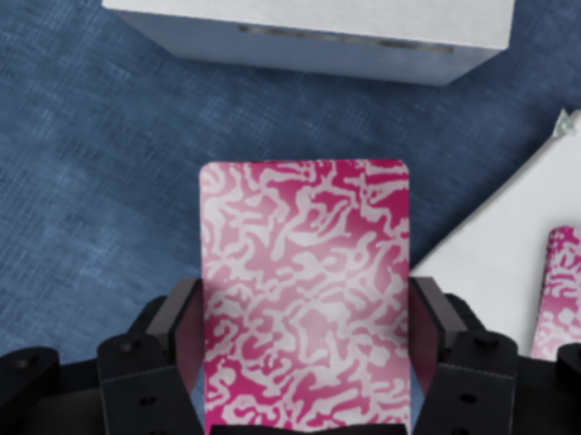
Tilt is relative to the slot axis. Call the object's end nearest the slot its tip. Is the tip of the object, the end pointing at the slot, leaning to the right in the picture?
No
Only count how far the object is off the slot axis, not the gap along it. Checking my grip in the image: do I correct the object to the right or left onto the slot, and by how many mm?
Right, 7.7 mm
